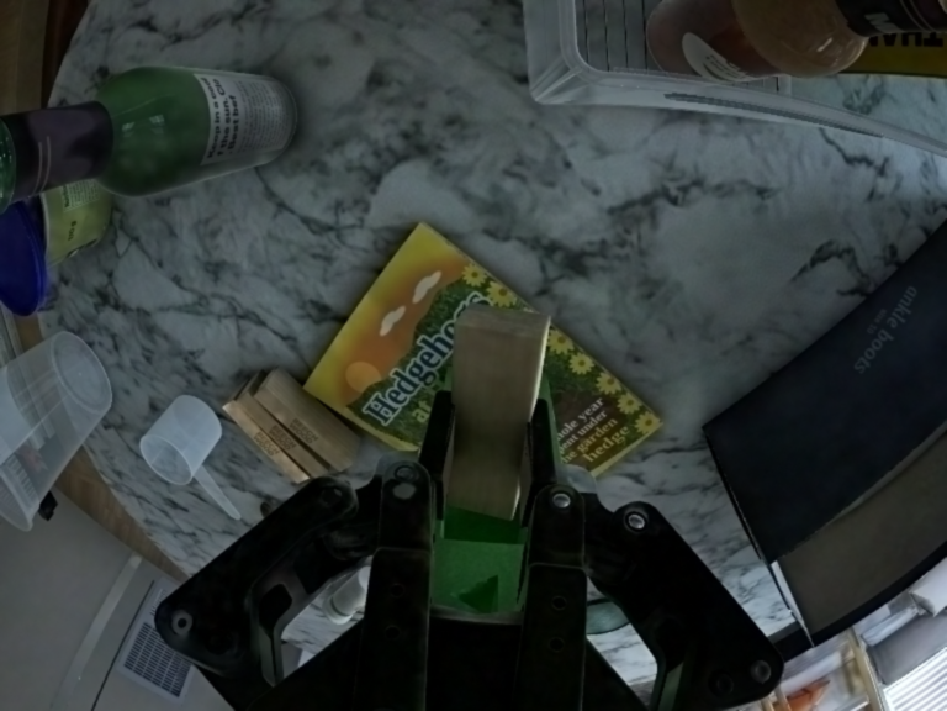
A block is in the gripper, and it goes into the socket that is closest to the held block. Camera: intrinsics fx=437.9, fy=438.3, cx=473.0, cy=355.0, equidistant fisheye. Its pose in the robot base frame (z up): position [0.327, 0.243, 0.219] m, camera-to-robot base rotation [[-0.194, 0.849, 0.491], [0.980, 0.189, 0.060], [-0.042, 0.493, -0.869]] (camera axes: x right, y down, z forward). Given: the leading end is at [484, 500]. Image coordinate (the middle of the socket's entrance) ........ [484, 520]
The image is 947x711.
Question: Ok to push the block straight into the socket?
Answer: No. Roll the block 14° anticlockwise, as seen from its back end. Move the block 10 mm nearer to the camera. Then slide it straight in.

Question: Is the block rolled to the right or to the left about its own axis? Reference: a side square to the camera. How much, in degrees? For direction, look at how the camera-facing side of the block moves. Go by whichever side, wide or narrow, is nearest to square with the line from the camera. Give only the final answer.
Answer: 12° left

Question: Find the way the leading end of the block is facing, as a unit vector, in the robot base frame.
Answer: [0.99, 0.15, 0.00]

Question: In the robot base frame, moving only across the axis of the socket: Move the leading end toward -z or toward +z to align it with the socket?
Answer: +z

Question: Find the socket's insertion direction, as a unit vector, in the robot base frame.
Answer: [0.99, 0.14, 0.00]

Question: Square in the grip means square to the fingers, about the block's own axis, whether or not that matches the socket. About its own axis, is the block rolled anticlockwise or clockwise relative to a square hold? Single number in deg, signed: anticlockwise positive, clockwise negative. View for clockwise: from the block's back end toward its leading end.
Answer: -13

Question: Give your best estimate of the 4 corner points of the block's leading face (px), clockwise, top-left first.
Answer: [458, 479], [520, 494], [512, 522], [446, 506]

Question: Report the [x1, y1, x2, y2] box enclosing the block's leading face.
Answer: [446, 479, 520, 522]

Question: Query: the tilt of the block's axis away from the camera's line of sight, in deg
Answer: 41

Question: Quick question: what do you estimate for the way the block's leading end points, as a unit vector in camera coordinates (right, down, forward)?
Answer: [-0.04, 0.87, 0.50]

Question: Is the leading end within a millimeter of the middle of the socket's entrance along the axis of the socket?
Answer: yes

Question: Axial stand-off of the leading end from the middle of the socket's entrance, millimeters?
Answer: 1 mm

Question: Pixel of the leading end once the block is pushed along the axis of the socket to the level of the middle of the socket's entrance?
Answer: [484, 501]
